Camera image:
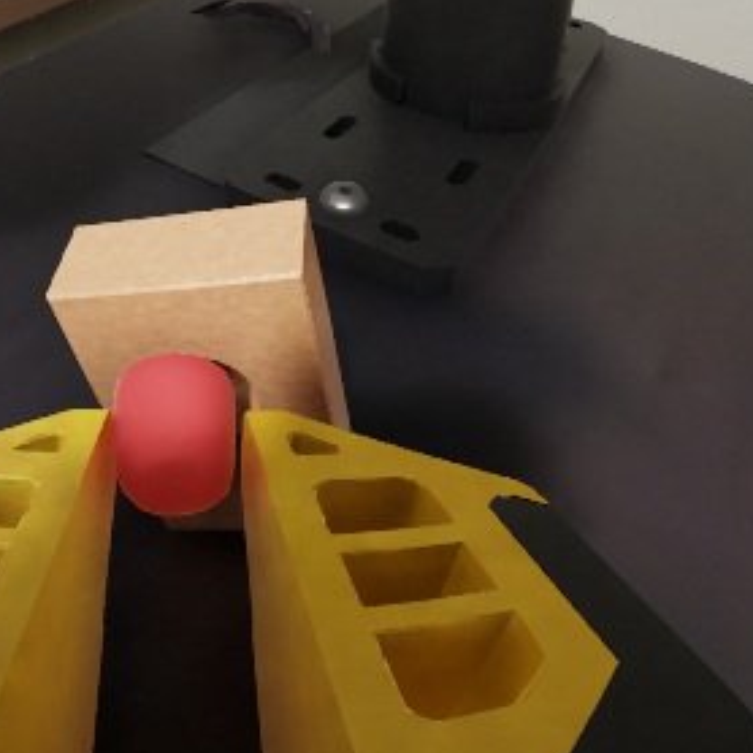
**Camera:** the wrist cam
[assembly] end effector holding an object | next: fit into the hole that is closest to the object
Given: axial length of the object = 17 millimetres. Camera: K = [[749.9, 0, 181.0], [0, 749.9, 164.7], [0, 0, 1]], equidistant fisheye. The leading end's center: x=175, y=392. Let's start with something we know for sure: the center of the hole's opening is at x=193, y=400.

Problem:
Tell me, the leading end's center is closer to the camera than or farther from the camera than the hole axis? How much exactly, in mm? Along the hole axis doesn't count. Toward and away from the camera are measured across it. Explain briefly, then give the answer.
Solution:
Leading end at x=175, y=392, hole at x=193, y=400
Gap along the axis ≈ 2.1 mm
Pushed straight in, it lands at x=177, y=381
Its miss has a component of 16.4 px closer to the camera
Scale that way ≈ 4.45 px/mm
Offset = 16.4 / 4.45 = 3.7 mm
Answer: closer, 3.7 mm

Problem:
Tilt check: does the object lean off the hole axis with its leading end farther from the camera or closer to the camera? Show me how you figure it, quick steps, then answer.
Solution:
Leading end at x=175, y=392
10 mm back along its center line: x=174, y=449
If it were straight, that would be at x=161, y=451
The difference has a component of 3.4 px closer to the camera
At about 4.36 px/mm, that's 3.4 / 4.36 = 0.8 mm
Its back end leans asin(0.8 / 10) = 5° that way, so its leading end points farther from the camera
Answer: farther

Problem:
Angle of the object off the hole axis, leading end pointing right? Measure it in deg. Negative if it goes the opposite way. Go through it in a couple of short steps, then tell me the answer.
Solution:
Leading end at x=175, y=392
10 mm back along its center line: x=174, y=449
If it were straight, that would be at x=161, y=451
The difference has a component of 11.7 px right
At about 7.92 px/mm, that's 11.7 / 7.92 = 1.5 mm
Its back end leans asin(1.5 / 10) = 9° that way, so its leading end points left
Answer: -9

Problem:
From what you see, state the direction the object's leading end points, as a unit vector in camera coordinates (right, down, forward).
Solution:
[0.00, -0.50, 0.87]

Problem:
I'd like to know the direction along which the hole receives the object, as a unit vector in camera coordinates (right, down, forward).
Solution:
[0.16, -0.54, 0.83]

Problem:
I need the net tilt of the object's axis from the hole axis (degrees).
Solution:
10 degrees

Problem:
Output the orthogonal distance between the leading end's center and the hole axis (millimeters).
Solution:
4.6 mm
